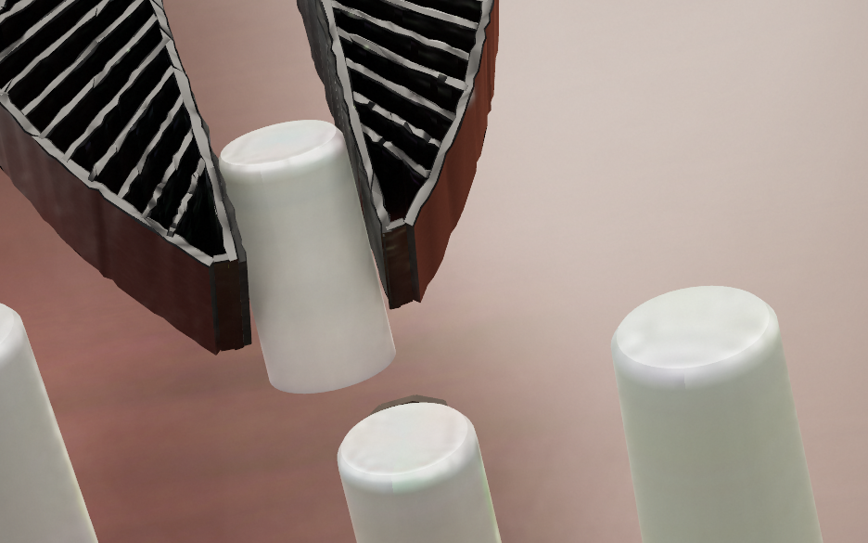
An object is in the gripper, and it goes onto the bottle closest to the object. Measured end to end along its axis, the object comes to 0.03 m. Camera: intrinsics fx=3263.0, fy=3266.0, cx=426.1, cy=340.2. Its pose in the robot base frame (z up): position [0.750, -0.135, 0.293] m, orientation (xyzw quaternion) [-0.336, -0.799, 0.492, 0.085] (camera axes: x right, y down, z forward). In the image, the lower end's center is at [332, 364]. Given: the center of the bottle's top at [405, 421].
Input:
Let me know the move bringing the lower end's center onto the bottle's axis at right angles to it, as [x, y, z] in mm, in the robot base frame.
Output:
[-7.1, 2.3, 0.0]
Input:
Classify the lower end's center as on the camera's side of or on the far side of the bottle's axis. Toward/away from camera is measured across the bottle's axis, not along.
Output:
camera's side
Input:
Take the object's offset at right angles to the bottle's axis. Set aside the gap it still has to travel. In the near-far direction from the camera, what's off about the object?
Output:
It's too near the camera.
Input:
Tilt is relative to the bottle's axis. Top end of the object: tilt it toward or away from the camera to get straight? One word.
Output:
toward
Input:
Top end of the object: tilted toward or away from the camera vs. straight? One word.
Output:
away
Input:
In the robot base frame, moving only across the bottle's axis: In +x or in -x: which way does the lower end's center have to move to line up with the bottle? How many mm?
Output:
7.1 mm -x
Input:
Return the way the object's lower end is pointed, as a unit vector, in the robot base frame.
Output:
[0.07, 0.12, -0.99]
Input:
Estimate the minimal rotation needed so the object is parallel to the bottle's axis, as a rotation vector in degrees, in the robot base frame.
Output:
[-7, 4, 0]
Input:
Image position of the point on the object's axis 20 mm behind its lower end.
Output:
[296, 217]
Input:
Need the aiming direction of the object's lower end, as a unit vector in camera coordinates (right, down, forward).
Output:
[0.21, 0.90, 0.38]
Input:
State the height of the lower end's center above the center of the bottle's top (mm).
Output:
11.5
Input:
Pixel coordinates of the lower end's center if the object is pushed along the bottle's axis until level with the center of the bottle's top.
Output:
[351, 441]
